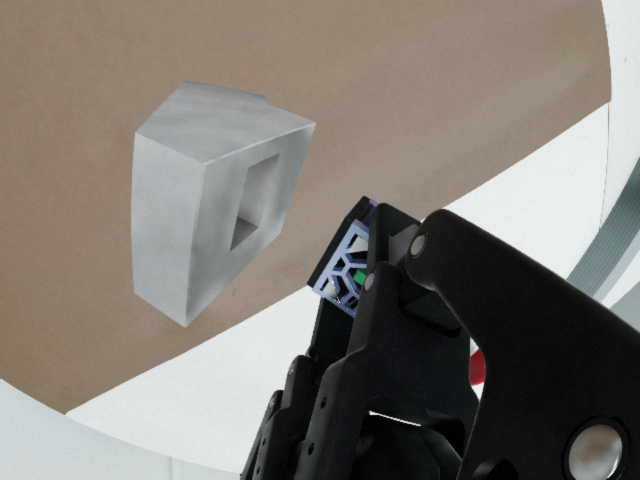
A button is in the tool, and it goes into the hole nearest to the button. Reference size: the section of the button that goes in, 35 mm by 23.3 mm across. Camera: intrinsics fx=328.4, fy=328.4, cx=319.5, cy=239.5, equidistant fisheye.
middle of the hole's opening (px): [254, 201]
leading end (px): [334, 239]
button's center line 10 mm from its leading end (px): [356, 254]
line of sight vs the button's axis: 86.0°
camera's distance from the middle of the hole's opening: 12.7 cm
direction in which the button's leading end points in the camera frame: [-0.83, -0.55, 0.11]
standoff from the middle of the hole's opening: 33.8 mm
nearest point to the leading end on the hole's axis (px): [333, 239]
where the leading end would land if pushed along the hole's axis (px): [257, 202]
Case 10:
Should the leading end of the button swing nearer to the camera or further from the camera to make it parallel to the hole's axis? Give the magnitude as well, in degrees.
further, 0.7°
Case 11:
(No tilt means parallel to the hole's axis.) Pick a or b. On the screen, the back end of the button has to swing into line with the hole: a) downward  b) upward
b
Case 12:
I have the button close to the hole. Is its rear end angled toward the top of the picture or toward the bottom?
Bottom
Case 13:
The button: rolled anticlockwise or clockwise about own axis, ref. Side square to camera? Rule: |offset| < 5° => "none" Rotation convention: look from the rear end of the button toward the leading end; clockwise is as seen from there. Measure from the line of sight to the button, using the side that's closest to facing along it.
anticlockwise
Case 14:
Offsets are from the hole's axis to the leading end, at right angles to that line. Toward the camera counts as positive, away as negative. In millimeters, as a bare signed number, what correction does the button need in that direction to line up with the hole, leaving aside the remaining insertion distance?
4.0
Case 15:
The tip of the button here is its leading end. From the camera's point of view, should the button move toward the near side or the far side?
Toward the near side.
